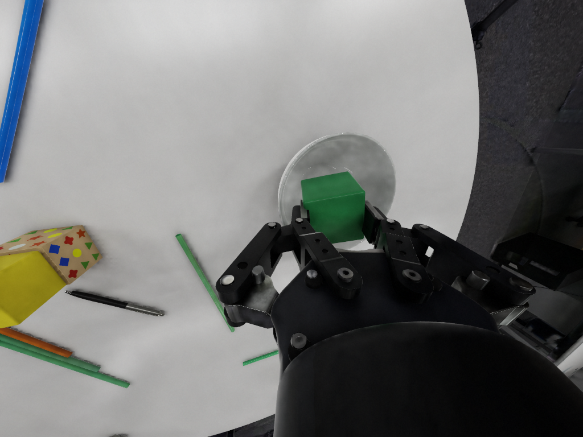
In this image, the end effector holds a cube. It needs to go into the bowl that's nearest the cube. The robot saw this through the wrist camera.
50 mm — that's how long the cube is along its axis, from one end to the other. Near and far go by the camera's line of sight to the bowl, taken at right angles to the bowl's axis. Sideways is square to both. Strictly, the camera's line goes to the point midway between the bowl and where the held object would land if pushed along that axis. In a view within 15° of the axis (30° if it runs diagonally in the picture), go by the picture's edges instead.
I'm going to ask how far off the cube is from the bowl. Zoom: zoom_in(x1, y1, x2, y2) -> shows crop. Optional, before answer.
zoom_in(140, 50, 430, 340)
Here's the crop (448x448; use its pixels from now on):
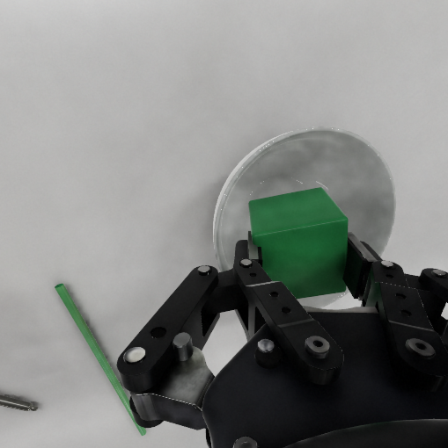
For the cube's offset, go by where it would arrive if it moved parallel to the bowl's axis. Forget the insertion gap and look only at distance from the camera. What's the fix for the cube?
Move it away from the camera.
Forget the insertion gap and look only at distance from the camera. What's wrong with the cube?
Too close to the camera.
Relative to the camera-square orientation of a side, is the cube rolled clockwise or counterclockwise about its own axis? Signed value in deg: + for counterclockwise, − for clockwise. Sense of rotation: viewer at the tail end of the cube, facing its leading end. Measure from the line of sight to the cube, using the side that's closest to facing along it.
-13
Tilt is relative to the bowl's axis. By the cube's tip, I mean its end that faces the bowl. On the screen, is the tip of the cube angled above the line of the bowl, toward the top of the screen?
Yes
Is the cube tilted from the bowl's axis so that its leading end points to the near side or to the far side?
far side
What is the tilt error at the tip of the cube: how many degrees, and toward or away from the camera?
7° away from the camera
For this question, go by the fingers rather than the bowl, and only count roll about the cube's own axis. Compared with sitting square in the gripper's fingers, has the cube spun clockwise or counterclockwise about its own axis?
counterclockwise
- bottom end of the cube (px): (287, 226)
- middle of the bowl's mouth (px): (309, 235)
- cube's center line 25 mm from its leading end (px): (294, 243)
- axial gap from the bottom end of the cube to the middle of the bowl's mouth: 12.0 mm
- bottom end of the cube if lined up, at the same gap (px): (317, 240)
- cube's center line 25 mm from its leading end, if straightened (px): (304, 238)
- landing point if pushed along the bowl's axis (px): (281, 221)
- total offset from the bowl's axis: 27.8 mm
